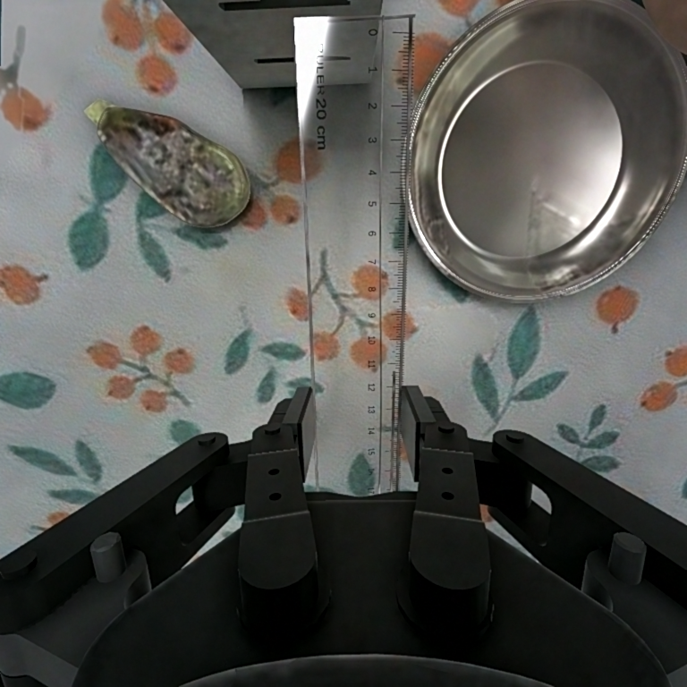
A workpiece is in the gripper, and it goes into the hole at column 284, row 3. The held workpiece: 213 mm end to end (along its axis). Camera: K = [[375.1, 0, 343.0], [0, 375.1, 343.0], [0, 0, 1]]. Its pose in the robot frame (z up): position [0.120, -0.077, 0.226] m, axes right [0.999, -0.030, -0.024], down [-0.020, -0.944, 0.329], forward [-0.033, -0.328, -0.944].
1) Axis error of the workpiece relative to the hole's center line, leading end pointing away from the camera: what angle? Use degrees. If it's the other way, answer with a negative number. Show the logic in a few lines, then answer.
If it were straight, the workpiece would be seen about 68° from end-on
It's seen about 66° from end-on
Its back end leans 68 - 66 = 2° nearer to the camera, so its leading end points further from the camera
=> 2

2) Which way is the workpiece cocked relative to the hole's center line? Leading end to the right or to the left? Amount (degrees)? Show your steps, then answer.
Leading end at (353, 15)
50 mm back along its center line: (355, 190)
If it were straight, that would be at (356, 191)
The difference has a component of 1.3 px to the left
At about 2.86 px/mm, that's 1.3 / 2.86 = 0.5 mm
Its back end leans asin(0.5 / 50) = 1° that way, so its leading end points to the right
=> 1° right

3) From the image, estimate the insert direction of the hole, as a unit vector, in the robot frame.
[0.00, 1.00, 0.00]

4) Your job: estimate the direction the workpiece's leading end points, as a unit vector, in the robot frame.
[0.01, 1.00, -0.03]

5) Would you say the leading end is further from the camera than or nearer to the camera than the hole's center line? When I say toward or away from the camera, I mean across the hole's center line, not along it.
nearer

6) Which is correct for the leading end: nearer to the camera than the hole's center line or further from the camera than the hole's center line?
nearer

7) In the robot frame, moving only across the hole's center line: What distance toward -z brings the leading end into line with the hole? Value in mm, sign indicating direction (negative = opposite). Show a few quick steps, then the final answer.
Move to the right ≈ -21.2 mm, along [1.00, 0.00, -0.07]
Move further from the camera ≈ 5.0 mm, along [-0.07, 0.00, -1.00]
z: -21.2 × -0.07 + 5.0 × -1.0 = -3.5 mm
=> 3.5

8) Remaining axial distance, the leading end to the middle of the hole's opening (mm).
5.3 mm
